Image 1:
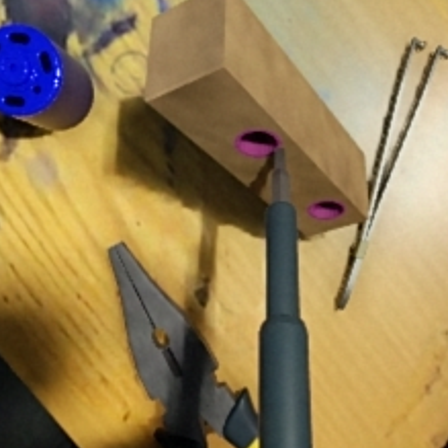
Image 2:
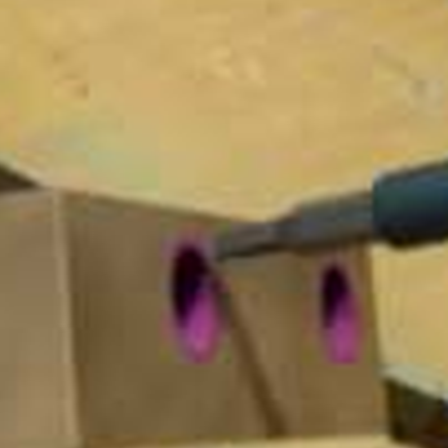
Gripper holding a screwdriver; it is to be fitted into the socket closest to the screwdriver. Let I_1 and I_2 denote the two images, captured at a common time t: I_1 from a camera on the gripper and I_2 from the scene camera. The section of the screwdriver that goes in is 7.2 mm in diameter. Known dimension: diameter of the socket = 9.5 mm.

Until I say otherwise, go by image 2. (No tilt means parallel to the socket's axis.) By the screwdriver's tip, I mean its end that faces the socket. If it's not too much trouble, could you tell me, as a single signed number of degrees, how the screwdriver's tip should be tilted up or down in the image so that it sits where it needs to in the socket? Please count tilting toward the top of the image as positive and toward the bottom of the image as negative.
+3°

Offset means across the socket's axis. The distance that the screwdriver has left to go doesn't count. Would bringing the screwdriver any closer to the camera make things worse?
No

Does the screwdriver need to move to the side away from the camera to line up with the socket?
No

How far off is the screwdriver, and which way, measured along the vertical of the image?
4.2 mm toward the top

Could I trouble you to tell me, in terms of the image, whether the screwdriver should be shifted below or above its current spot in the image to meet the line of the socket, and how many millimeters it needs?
Below, 4.2 mm

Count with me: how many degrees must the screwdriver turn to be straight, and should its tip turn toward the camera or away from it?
3 degrees, toward the camera.

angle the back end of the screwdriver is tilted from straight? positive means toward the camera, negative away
+3°

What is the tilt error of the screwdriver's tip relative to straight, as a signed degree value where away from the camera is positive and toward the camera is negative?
+3°
